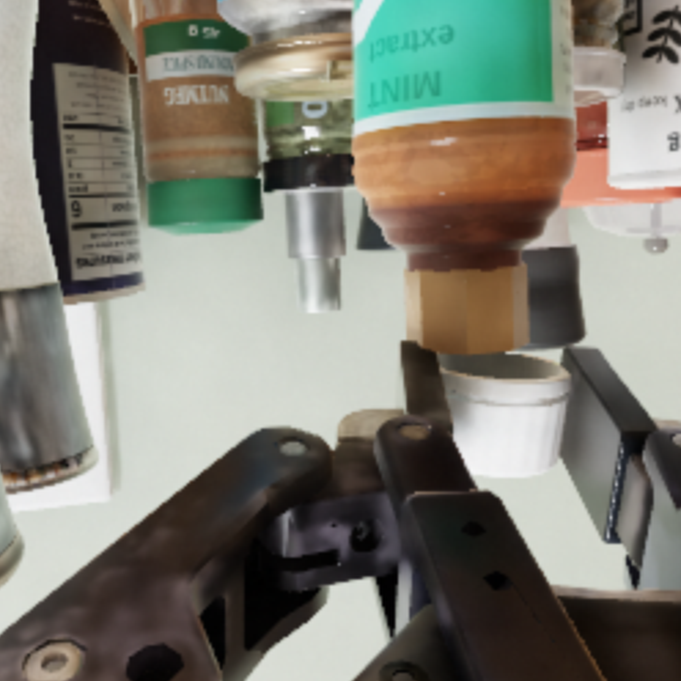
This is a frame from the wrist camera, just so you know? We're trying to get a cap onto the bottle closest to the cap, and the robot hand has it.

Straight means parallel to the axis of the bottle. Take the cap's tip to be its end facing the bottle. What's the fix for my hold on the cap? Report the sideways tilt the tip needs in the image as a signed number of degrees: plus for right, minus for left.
-6°

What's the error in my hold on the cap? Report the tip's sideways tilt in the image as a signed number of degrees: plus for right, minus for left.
6°

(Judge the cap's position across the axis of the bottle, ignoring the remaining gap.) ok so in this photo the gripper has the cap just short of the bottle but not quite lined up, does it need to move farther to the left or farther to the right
farther to the left

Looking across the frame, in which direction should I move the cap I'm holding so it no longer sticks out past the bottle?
To the left.
